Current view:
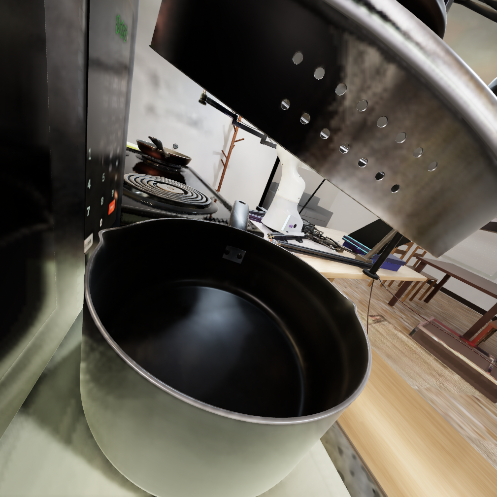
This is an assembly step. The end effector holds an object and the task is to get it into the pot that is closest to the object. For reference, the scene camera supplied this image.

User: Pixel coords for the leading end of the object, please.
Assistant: (298, 156)
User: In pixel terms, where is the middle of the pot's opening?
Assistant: (243, 271)
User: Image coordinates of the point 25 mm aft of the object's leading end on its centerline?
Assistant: (324, 120)
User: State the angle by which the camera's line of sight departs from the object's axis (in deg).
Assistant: 89
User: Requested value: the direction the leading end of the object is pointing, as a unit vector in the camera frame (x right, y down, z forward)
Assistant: [-0.53, 0.70, 0.47]
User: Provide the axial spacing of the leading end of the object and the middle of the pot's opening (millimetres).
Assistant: 95.7
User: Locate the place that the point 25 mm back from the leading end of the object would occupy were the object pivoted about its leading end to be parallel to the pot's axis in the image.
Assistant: (315, 117)
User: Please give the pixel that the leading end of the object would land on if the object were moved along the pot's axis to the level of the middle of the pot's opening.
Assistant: (251, 268)
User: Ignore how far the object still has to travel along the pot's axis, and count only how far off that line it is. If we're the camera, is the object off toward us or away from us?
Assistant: away from us
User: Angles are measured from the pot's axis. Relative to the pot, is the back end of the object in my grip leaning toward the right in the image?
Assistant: Yes
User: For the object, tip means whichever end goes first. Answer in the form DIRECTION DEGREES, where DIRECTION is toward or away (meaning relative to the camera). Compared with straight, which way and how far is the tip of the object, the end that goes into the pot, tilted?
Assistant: away 7
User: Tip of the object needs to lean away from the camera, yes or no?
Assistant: No
